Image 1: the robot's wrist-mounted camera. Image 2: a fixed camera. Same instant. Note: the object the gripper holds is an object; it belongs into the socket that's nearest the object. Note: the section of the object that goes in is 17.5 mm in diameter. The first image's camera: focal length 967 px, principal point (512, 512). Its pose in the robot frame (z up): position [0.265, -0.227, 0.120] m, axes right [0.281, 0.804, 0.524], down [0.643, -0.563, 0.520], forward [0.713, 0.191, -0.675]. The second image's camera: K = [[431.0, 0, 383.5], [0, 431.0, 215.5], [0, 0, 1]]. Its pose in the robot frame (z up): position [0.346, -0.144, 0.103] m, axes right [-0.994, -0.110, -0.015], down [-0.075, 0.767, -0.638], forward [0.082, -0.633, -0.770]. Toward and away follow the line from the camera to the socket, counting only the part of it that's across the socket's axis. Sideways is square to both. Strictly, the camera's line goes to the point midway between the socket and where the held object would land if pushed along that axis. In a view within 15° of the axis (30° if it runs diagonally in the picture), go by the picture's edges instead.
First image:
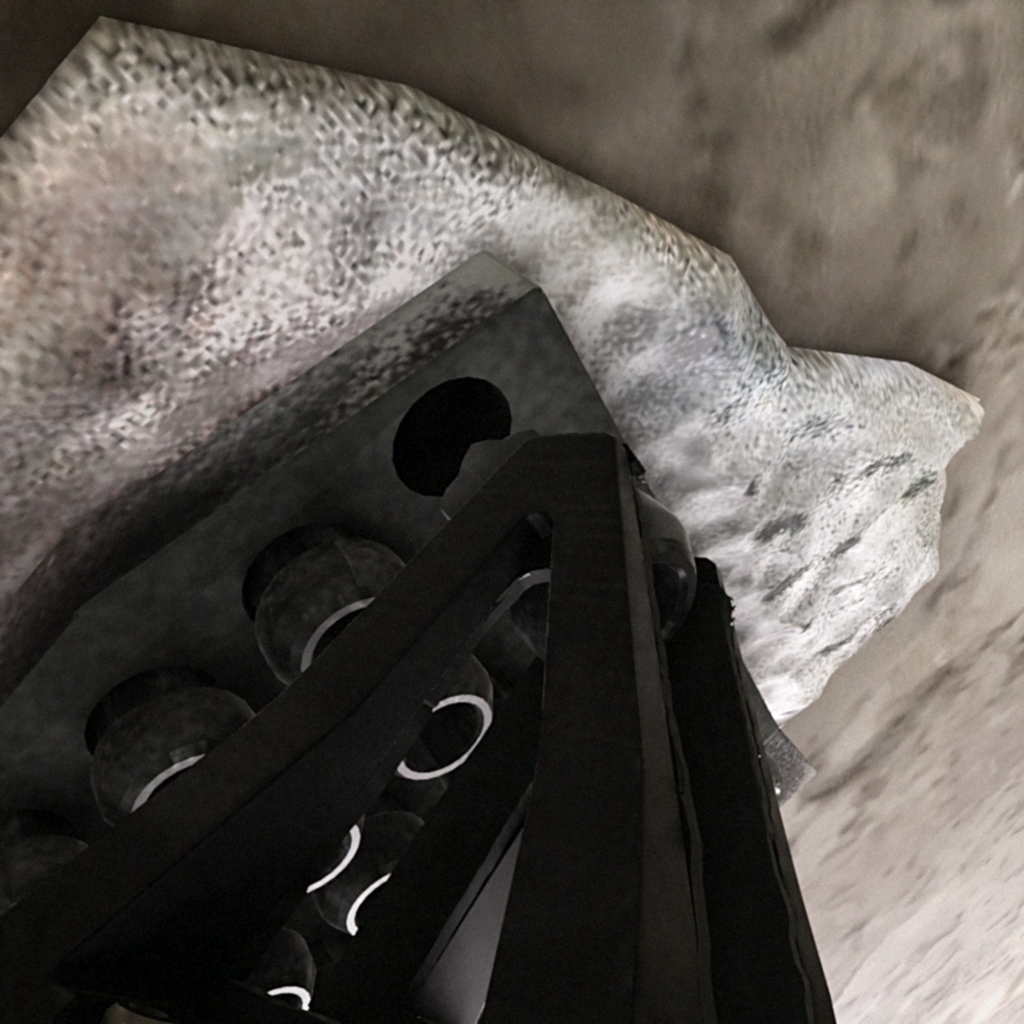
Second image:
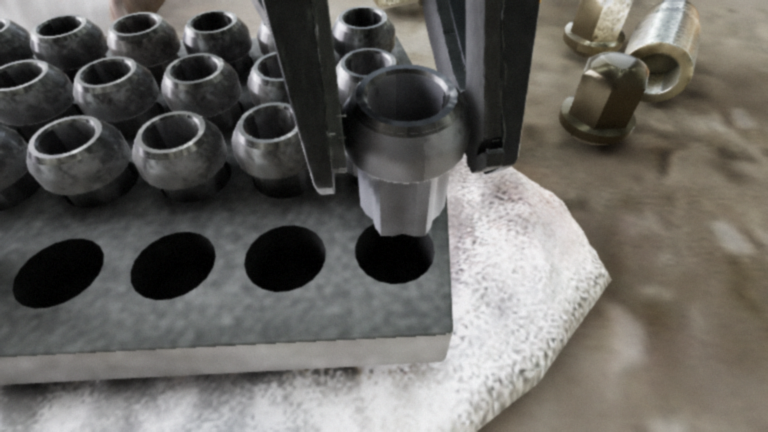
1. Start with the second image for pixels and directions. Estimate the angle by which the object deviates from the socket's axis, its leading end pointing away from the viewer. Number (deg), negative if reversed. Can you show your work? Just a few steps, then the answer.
Leading end at (402, 207)
20 mm back along its center line: (405, 133)
If it were straight, that would be at (404, 131)
The difference has a component of 2.0 px toward the viewer
At about 3.76 px/mm, that's 2.0 / 3.76 = 0.5 mm
Its back end leans asin(0.5 / 20) = 1° that way, so its leading end points away from the viewer
Answer: 1

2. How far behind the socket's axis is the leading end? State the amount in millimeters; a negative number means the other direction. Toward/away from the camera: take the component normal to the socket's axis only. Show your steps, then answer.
The second image: leading end at (402, 207), socket at (394, 249)
The first image: leading end at (497, 487), socket at (453, 438)
Let g be the gap along the axis, d the offset away from the second image's camera, and s the offset to the right in the second image
s ≈ 1.5 mm
In the second image it looks 8.8 mm out along the axis: 0.58 g + 0.82 d - 0.01 s = 8.8
In the first image it looks 8.2 mm out along the axis: 0.67 g - 0.15 d - 0.73 s = 8.2
Solving: g = 14.1 mm, d = 0.8 mm
Answer: 0.8

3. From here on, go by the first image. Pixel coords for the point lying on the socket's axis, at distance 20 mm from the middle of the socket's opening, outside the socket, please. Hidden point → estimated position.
(531, 514)

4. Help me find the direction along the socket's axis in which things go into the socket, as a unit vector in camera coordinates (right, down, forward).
[-0.52, -0.52, 0.68]

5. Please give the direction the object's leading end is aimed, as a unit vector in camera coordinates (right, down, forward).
[-0.54, -0.50, 0.67]

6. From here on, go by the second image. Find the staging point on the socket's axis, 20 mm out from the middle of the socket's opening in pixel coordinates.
(395, 191)

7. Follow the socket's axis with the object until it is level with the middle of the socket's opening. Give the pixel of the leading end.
(401, 246)

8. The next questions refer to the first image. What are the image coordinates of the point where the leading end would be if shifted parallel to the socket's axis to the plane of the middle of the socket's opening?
(444, 434)
